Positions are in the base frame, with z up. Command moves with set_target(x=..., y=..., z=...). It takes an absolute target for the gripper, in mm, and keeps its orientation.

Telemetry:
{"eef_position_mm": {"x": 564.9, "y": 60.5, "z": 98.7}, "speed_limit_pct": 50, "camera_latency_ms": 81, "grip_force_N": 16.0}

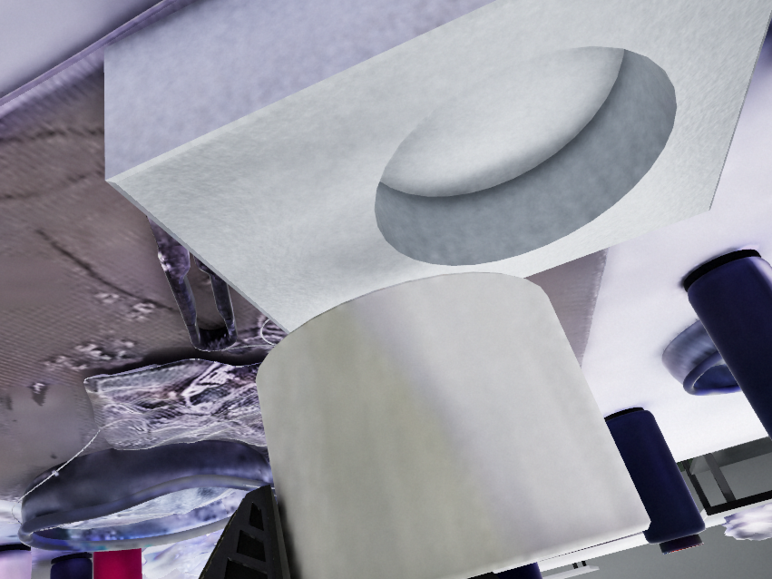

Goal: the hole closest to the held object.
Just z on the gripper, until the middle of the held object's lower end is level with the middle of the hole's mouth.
set_target(x=564.9, y=60.5, z=69.8)

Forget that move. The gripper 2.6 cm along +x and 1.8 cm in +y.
set_target(x=590.9, y=78.5, z=98.7)
